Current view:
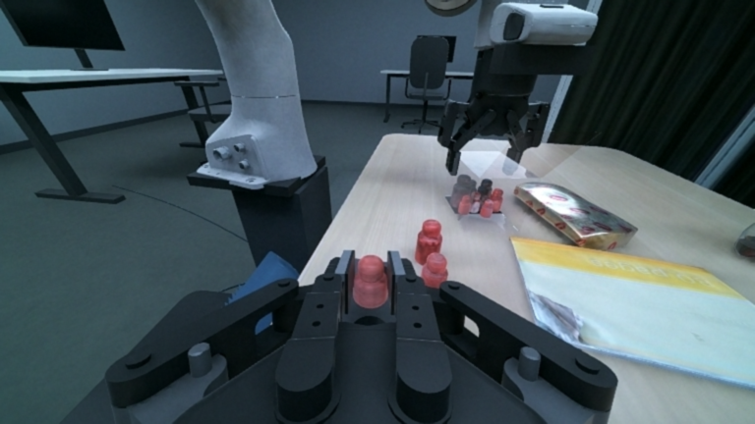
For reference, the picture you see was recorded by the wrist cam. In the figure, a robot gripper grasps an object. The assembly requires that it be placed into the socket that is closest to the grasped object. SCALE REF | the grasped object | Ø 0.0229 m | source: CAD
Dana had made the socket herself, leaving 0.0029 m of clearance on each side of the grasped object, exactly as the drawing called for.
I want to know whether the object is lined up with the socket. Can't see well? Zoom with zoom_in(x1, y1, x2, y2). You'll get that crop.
zoom_in(280, 230, 450, 400)
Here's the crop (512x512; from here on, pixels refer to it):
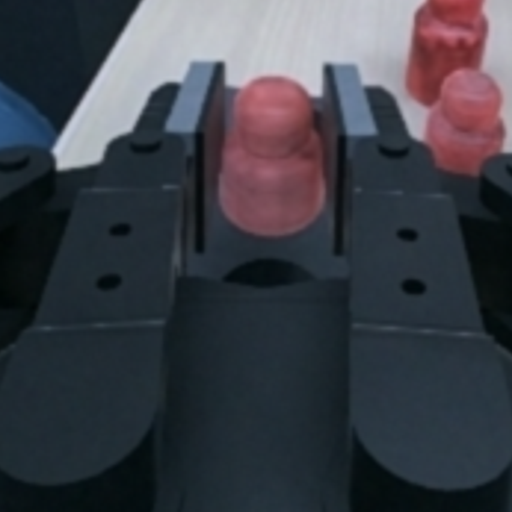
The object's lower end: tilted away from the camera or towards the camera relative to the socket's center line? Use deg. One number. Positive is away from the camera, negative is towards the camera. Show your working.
If it were straight, the object would be seen about 40° from end-on
It's seen about 44° from end-on
Its upper end leans 44 - 40 = 4° away from the camera, so its lower end points towards the camera
=> -4
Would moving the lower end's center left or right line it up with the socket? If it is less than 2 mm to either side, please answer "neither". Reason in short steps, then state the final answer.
Lower end at (271, 196), socket at (268, 313)
Gap along the axis ≈ 27.0 mm
Pushed straight in, it lands at (270, 271)
Its miss has a component of 1.6 px right
Scale that way ≈ 4.26 px/mm
Offset = 1.6 / 4.26 = 0.4 mm
=> neither
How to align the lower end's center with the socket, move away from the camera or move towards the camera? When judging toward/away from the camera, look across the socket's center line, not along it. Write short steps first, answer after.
Lower end at (271, 196), socket at (268, 313)
Gap along the axis ≈ 27.0 mm
Pushed straight in, it lands at (270, 271)
Its miss has a component of 42.0 px away from the camera
Scale that way ≈ 3.92 px/mm
Offset = 42.0 / 3.92 = 10.7 mm
=> Towards
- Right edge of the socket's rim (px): (331, 313)
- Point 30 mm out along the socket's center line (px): (269, 228)
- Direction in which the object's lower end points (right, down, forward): [-0.02, 0.89, 0.45]
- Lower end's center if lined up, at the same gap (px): (269, 238)
